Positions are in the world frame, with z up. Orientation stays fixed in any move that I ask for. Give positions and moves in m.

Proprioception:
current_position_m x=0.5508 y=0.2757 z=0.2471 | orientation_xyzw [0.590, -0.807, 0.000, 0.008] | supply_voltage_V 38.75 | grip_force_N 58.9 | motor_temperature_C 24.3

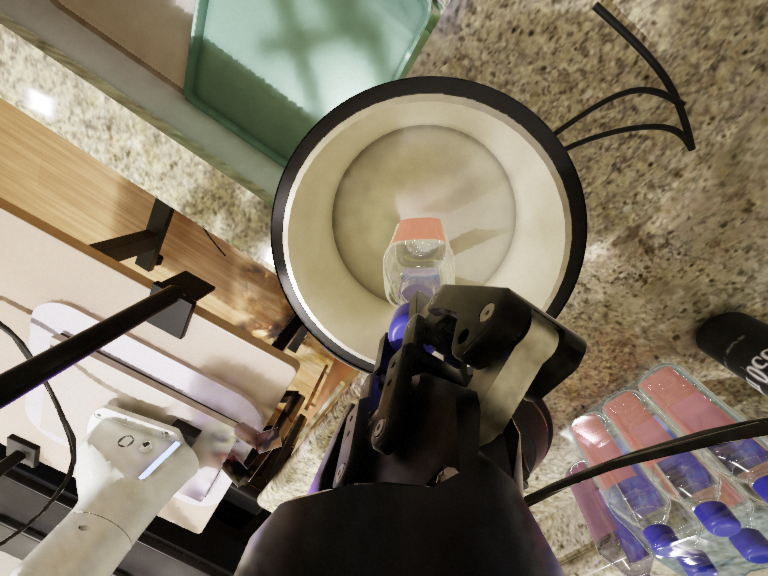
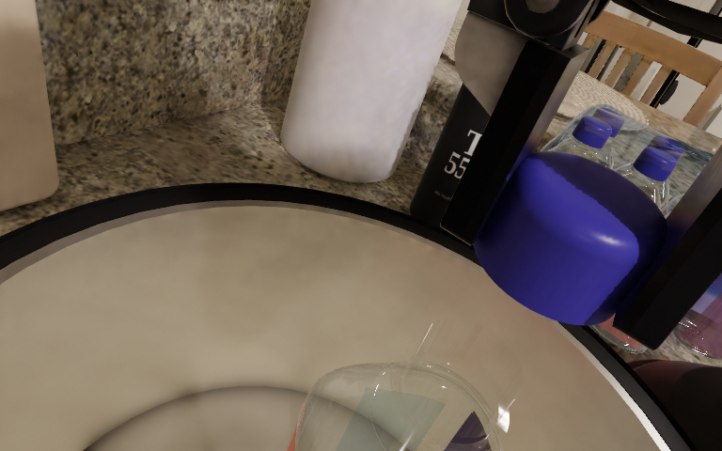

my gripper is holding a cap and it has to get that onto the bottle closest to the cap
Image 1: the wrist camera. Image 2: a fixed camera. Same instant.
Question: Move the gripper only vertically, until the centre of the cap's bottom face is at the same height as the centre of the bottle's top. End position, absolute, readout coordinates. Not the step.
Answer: x=0.5508 y=0.2757 z=0.2168
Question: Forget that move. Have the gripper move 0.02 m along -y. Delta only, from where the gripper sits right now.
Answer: x=0.0000 y=-0.0200 z=0.0000
